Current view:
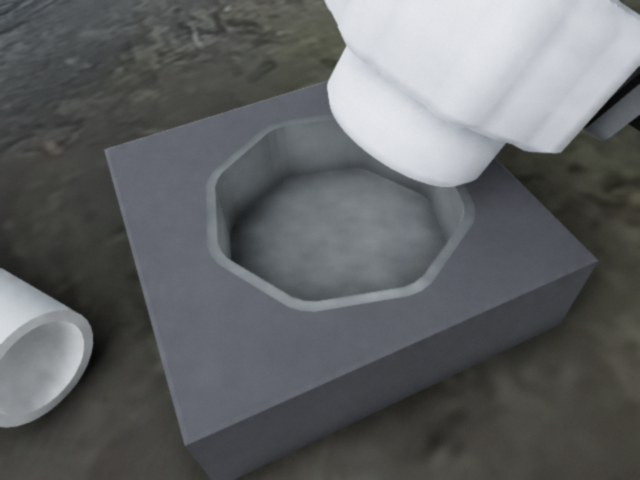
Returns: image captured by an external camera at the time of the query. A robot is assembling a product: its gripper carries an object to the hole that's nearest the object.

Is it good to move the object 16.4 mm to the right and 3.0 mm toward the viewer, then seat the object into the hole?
Not yet. That move goes the wrong way. Tilt the object's back end 28° to the left and 12° toward the viewer, pivoting on its leading end. Shift the object 16.4 mm to the left and 3.0 mm toward the viewer. Then push it straight in.
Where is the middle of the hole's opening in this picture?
(335, 195)
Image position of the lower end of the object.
(400, 133)
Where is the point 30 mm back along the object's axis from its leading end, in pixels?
(473, 20)
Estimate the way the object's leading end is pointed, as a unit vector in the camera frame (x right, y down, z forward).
[-0.43, 0.68, 0.59]
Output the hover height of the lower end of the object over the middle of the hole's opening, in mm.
19.3 mm
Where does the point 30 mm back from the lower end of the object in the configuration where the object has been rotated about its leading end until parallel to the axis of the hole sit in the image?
(410, 16)
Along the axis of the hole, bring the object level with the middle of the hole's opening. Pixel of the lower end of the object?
(395, 188)
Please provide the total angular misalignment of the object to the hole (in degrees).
30°
